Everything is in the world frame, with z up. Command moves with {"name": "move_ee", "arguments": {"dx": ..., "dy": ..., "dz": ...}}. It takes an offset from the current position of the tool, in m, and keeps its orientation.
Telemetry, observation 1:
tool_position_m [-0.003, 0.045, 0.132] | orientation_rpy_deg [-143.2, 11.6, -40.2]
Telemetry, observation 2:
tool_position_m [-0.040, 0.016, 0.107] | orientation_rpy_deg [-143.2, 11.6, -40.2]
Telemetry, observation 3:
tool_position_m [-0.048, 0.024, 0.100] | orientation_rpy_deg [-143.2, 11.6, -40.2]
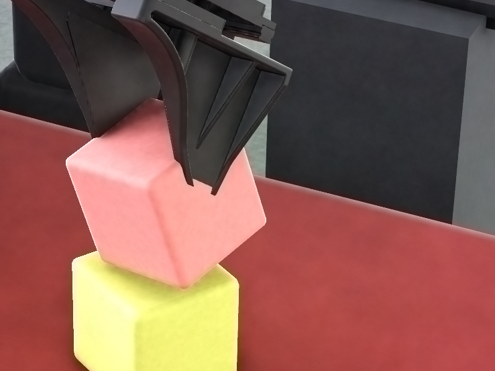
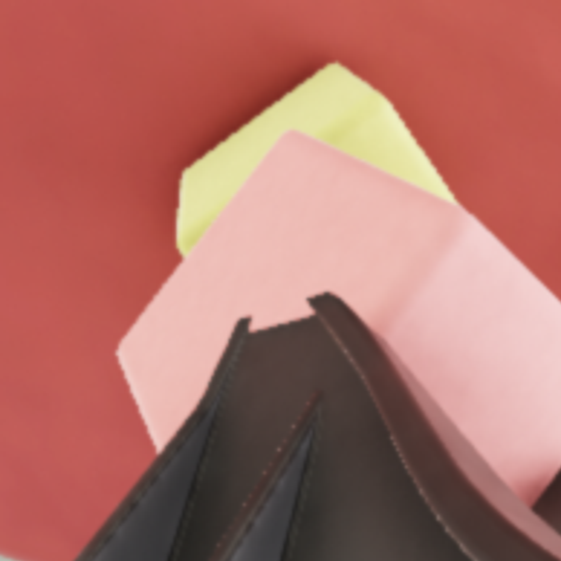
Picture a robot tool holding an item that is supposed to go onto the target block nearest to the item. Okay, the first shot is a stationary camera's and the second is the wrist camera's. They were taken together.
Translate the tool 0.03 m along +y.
{"name": "move_ee", "arguments": {"dx": 0.000, "dy": 0.030, "dz": 0.000}}
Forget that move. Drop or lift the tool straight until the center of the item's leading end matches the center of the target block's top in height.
{"name": "move_ee", "arguments": {"dx": 0.000, "dy": 0.000, "dz": -0.012}}
